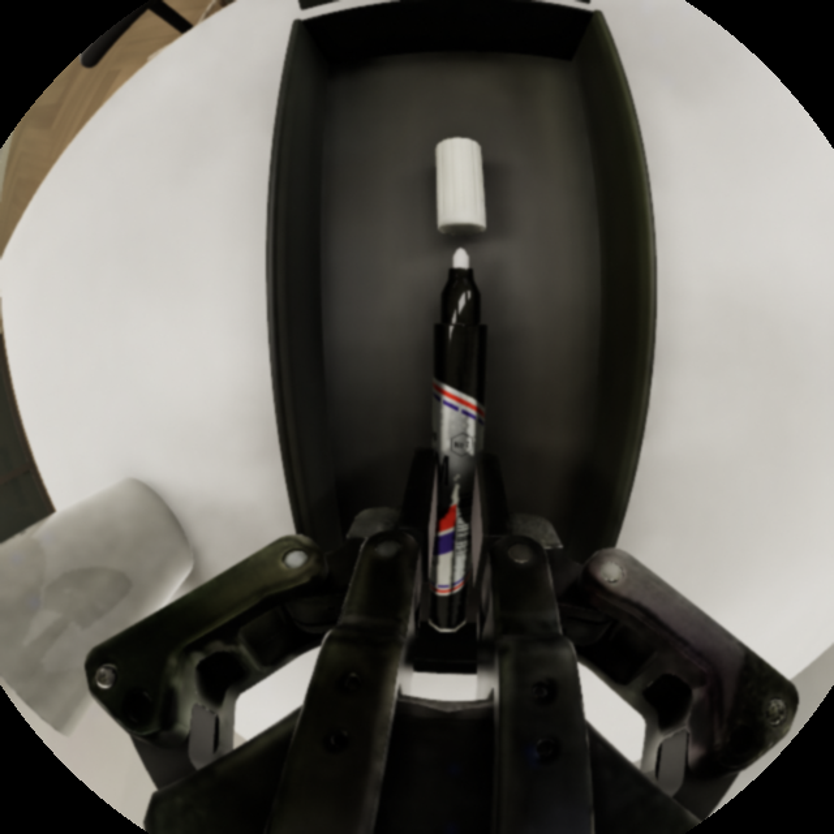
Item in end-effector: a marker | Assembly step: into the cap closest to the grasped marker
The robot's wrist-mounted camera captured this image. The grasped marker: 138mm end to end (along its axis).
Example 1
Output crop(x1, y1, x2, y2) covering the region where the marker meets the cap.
crop(360, 210, 550, 400)
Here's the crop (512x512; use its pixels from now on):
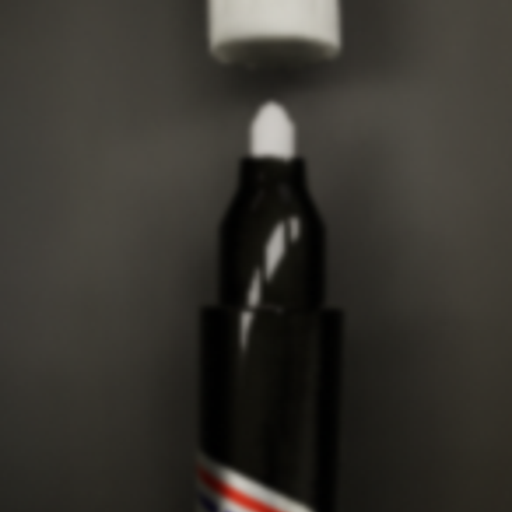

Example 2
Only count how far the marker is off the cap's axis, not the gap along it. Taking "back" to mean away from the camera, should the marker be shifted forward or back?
back

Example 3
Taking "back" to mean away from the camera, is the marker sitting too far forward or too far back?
too far forward

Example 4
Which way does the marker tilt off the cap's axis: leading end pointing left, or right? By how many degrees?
1 degree right

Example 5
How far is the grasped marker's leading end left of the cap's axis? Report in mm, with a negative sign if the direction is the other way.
0.5

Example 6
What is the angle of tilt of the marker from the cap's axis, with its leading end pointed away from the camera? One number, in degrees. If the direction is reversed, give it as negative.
-1

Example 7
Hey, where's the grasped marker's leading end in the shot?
[272, 102]

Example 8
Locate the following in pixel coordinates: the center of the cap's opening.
[275, 54]

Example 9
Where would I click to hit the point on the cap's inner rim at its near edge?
[274, 39]

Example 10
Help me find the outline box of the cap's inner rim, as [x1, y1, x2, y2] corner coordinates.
[220, 39, 330, 66]

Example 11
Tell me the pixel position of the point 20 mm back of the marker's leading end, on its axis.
[272, 295]

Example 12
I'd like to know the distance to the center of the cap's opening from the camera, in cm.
10.1 cm

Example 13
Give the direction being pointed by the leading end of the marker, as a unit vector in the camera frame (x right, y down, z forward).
[-0.01, -0.95, -0.30]

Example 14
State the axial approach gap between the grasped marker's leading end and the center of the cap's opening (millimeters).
6.3

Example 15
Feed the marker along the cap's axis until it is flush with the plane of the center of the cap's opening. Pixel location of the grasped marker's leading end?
[270, 44]
